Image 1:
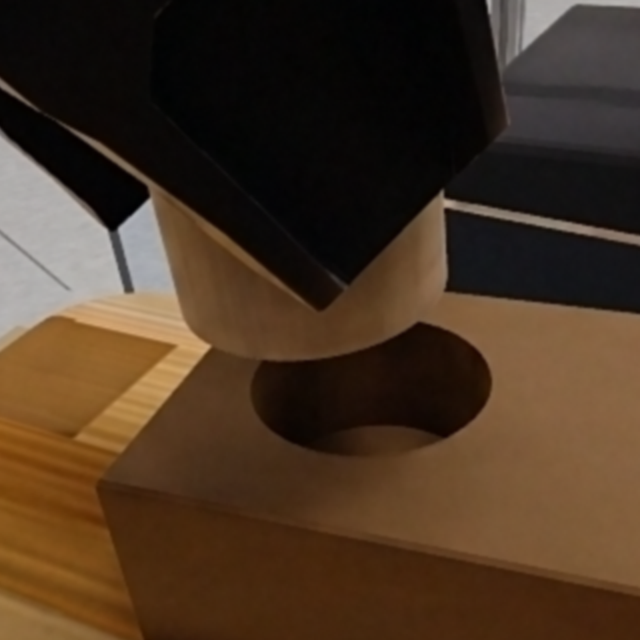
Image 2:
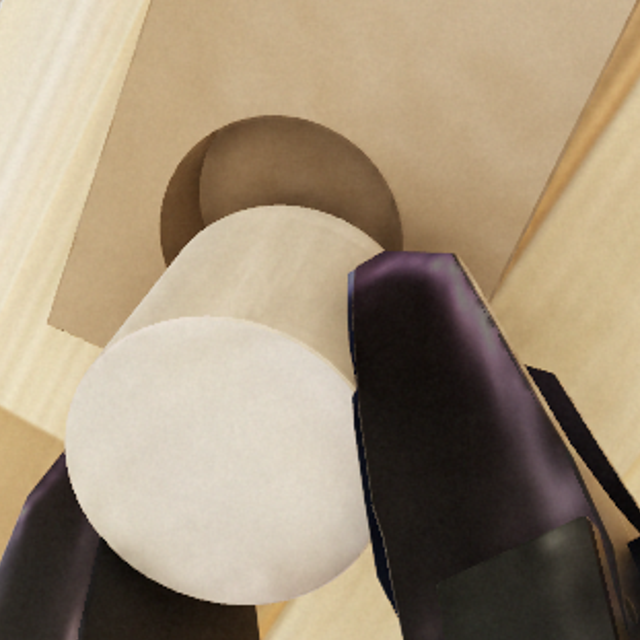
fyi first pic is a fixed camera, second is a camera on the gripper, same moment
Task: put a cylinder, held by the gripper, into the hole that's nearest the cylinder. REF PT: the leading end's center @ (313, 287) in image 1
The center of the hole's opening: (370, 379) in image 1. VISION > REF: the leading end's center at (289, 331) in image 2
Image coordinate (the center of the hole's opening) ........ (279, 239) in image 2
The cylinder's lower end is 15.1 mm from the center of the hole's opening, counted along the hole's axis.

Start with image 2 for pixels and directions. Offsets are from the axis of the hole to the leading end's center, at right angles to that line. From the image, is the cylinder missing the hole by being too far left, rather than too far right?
No
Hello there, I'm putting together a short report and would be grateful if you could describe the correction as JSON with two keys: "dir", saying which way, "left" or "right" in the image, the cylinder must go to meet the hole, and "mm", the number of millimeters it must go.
{"dir": "left", "mm": 4}
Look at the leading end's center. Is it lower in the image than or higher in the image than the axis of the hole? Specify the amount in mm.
Lower, 6 mm
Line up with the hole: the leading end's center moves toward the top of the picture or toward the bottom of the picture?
Up
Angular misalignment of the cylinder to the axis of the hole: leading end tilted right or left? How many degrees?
0 degrees
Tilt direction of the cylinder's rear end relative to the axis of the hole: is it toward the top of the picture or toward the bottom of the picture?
Down
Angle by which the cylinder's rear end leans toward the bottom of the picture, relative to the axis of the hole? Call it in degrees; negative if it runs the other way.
3
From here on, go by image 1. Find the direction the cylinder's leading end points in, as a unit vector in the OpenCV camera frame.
[0.11, 0.77, 0.63]
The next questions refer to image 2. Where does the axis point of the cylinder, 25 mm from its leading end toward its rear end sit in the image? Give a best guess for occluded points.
(236, 443)
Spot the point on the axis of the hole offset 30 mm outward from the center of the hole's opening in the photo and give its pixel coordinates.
(214, 329)
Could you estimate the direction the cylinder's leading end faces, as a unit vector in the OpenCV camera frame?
[0.15, -0.43, 0.89]
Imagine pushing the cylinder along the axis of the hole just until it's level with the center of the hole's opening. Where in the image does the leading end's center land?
(314, 286)
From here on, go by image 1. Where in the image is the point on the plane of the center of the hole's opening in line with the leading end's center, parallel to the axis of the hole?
(325, 403)
